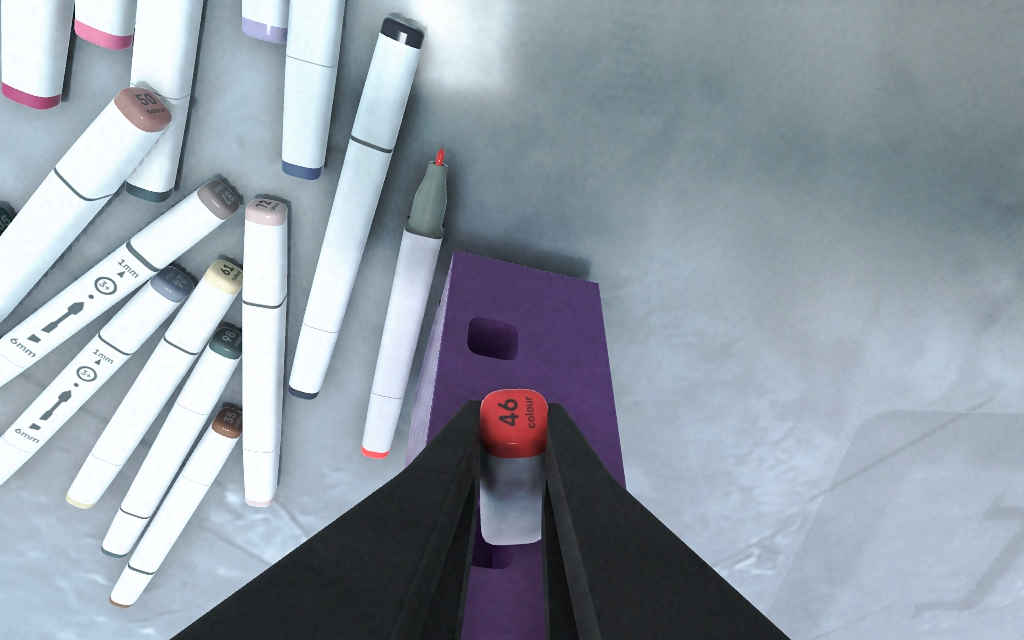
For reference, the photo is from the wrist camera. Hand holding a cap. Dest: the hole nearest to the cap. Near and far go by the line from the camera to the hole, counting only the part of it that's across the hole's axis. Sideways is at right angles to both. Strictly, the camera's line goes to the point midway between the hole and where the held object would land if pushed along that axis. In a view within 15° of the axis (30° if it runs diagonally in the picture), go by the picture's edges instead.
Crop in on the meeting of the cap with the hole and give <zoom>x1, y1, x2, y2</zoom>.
<zoom>400, 310, 680, 590</zoom>
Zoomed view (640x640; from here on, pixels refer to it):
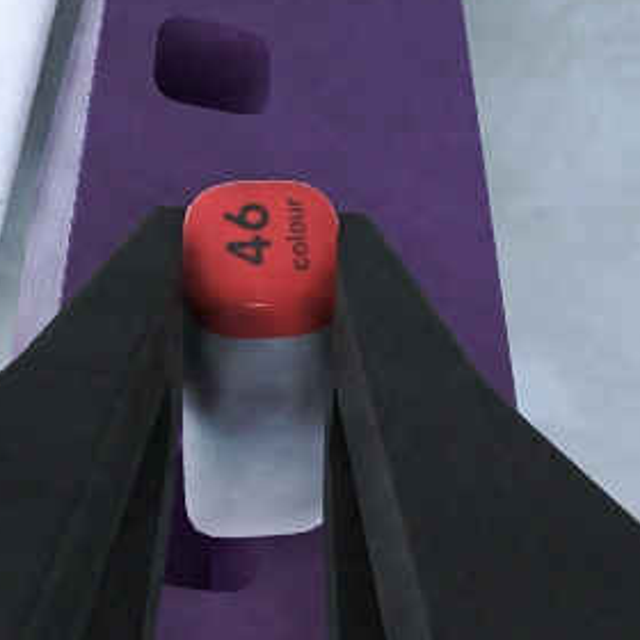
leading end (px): [255, 467]
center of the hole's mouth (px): [187, 508]
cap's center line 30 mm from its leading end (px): [260, 289]
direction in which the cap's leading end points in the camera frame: [-0.02, 0.73, 0.68]
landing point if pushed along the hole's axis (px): [228, 512]
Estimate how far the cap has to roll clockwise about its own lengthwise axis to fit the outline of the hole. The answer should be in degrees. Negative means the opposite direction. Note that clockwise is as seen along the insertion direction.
4.6
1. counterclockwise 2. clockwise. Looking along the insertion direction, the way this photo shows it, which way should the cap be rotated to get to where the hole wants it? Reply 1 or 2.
2
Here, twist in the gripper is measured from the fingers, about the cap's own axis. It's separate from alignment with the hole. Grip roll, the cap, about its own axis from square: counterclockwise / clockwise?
counterclockwise
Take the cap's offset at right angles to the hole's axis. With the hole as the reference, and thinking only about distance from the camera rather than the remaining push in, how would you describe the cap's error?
Further from the camera than the target
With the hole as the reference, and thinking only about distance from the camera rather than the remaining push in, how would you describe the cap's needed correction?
Closer to the camera
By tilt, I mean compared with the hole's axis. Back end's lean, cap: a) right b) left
b
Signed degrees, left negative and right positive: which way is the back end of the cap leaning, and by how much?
-14.2°
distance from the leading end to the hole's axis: 4.5 mm
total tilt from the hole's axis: 14.9°
